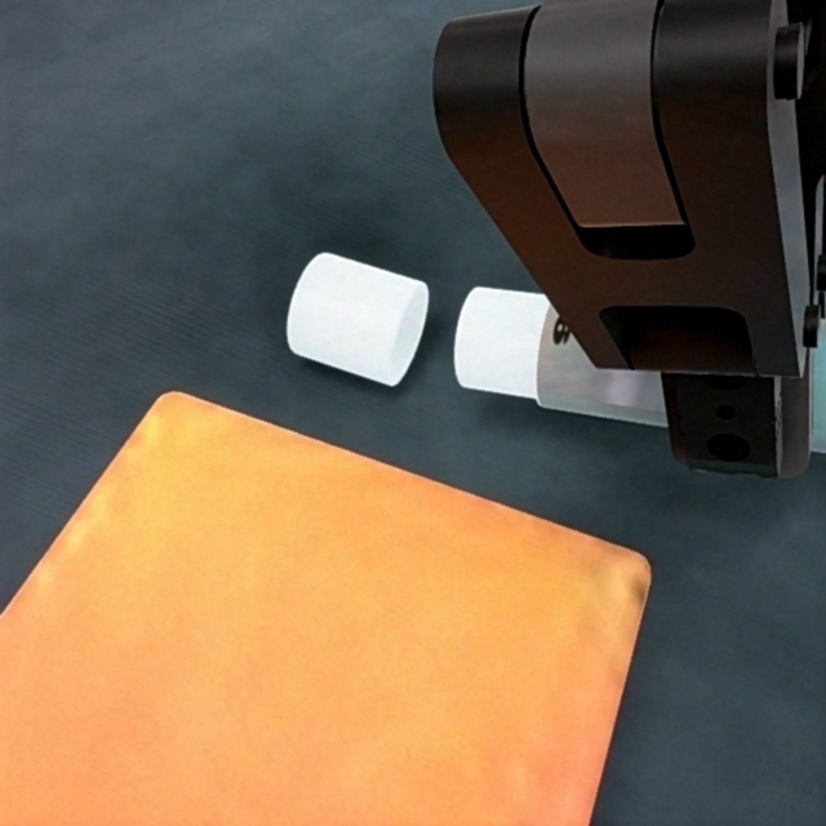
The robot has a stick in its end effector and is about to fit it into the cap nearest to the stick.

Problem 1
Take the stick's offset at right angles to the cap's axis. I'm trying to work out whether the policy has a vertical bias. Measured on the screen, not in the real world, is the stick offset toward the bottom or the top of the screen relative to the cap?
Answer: Top
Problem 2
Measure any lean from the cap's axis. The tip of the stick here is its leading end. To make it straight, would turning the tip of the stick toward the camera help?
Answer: Yes
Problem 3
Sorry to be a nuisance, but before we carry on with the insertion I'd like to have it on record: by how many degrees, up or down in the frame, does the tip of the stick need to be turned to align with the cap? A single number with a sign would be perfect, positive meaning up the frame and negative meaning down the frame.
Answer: +9°
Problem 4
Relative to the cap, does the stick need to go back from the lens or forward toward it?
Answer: Back from the lens, 12 mm.
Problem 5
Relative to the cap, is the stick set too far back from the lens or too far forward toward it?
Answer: Too far forward toward the lens, 12 mm.
